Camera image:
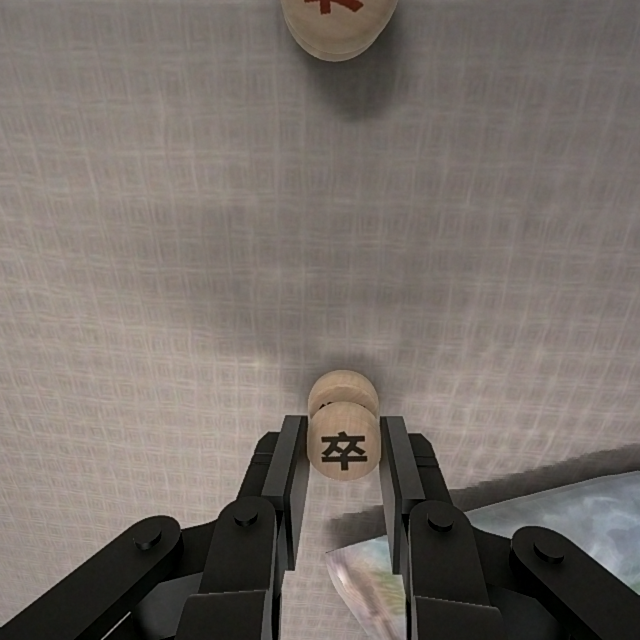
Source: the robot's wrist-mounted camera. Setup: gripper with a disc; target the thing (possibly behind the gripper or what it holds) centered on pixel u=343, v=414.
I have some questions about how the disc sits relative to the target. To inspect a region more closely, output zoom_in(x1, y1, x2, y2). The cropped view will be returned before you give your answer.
zoom_in(270, 360, 400, 490)
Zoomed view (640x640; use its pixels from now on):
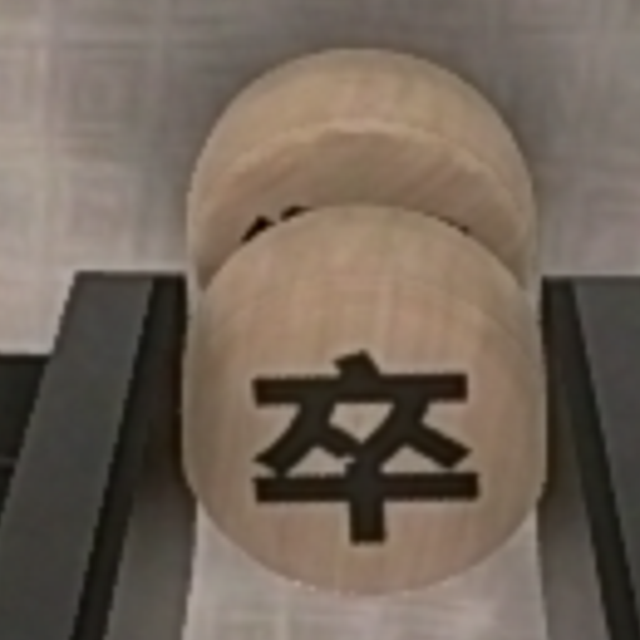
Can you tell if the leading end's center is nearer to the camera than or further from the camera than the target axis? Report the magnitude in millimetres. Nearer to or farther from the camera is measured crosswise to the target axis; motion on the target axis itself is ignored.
3.2 mm further
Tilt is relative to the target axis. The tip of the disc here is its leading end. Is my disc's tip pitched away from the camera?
Yes.
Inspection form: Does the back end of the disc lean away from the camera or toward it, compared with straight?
The back end leans 9° toward the camera.
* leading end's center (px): [364, 351]
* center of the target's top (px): [359, 270]
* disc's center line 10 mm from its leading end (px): [363, 442]
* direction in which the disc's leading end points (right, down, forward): [0.07, -0.30, 0.95]
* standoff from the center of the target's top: 4.4 mm
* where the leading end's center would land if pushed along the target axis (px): [365, 307]
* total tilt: 9°
